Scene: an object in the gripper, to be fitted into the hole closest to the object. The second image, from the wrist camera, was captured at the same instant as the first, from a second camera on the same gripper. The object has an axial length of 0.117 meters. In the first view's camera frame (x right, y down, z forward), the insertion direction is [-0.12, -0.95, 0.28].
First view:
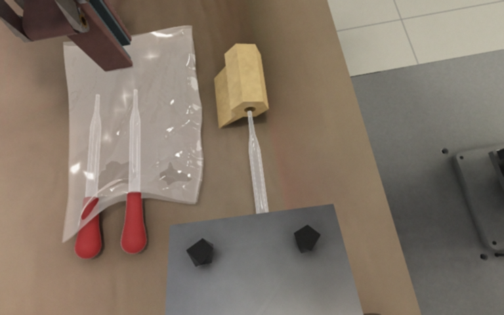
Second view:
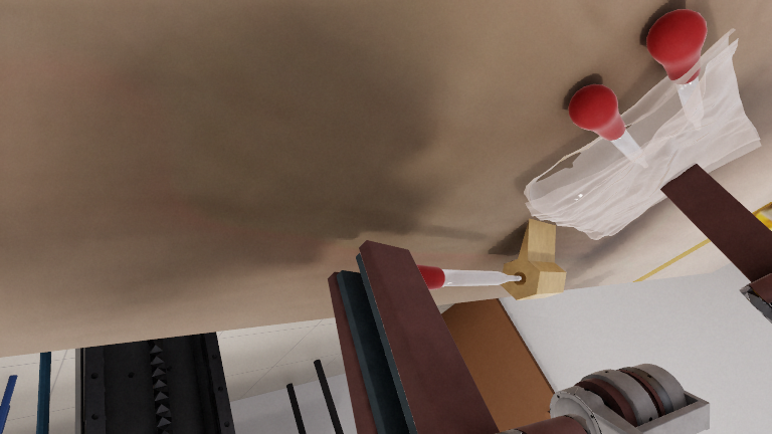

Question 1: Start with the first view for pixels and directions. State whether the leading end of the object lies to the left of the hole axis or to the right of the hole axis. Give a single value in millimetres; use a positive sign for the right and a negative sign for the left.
-0.5
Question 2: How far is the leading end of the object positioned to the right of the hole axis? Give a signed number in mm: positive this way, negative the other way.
-0.5
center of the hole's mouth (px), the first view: (249,109)
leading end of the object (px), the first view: (249,111)
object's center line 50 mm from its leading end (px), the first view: (259,188)
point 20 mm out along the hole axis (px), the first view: (253,138)
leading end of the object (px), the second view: (519,278)
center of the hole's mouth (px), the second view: (519,278)
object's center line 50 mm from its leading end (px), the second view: (472,278)
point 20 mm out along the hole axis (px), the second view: (503,278)
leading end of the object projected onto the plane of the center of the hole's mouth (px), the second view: (520,278)
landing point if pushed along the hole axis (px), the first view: (249,109)
